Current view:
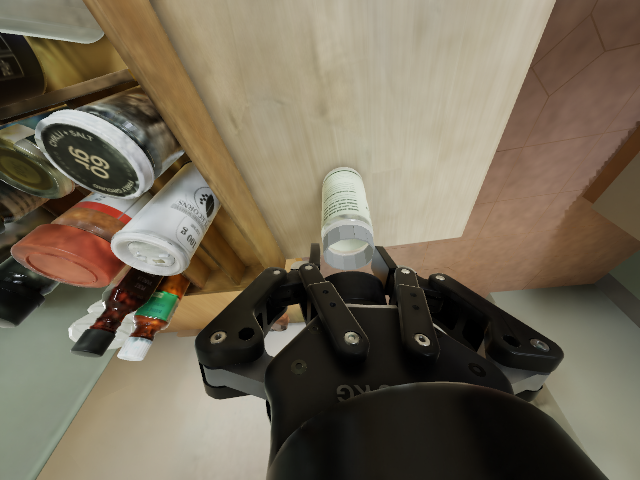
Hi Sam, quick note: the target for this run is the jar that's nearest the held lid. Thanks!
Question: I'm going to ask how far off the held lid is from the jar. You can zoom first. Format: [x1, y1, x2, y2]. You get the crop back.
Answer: [270, 200, 390, 320]
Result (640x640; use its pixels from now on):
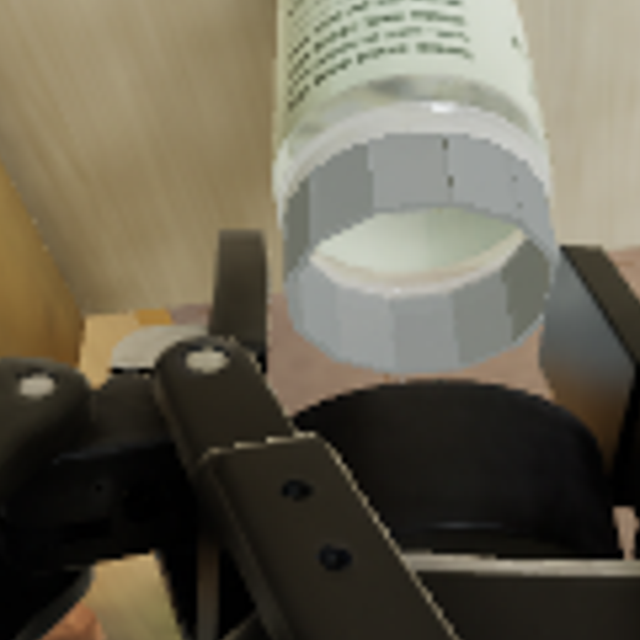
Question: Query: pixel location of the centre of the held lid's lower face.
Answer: [419, 480]
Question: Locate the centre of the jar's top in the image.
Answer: [422, 295]
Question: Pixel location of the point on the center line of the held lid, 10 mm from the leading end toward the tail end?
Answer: [426, 549]
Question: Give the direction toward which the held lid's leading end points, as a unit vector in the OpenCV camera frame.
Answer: [0.00, -0.73, 0.68]
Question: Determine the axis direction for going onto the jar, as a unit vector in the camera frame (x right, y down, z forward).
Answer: [0.01, -0.73, 0.68]
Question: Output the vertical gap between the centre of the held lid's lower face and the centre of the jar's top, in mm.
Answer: 31
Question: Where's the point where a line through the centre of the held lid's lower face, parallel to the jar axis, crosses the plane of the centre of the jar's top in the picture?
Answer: [402, 299]
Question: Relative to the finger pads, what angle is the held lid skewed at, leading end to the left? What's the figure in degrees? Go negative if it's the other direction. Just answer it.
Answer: 0
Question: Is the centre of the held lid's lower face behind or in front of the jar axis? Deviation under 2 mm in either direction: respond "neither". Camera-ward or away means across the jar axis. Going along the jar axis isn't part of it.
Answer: neither
